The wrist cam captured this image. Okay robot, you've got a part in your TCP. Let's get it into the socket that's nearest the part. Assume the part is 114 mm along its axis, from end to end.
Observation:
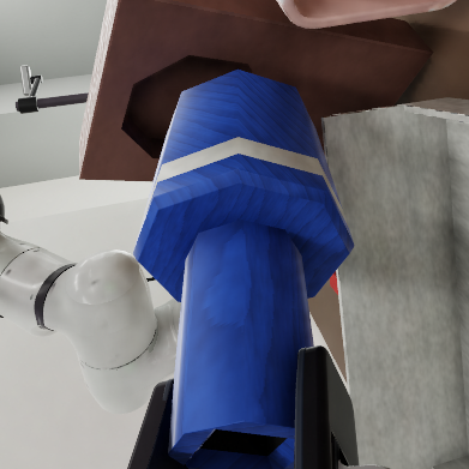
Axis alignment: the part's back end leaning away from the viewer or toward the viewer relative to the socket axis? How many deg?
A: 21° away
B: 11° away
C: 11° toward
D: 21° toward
C

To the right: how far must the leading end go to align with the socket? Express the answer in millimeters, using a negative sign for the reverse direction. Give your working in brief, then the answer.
Leading end at [241, 133], socket at [197, 114]
Gap along the axis ≈ 18.9 mm
Pushed straight in, it lands at [231, 102]
Its miss has a component of 35.7 px to the right
Scale that way ≈ 2.21 px/mm
Offset = 35.7 / 2.21 = 16.2 mm
So: -16.2

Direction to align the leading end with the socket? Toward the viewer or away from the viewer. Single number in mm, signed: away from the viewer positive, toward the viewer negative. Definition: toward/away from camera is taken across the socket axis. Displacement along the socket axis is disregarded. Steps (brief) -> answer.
Leading end at [241, 133], socket at [197, 114]
Gap along the axis ≈ 18.9 mm
Pushed straight in, it lands at [231, 102]
Its miss has a component of 1.3 px toward the viewer
Scale that way ≈ 1.55 px/mm
Offset = 1.3 / 1.55 = 0.8 mm
So: 0.8
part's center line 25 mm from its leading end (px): [241, 174]
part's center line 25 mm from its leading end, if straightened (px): [256, 179]
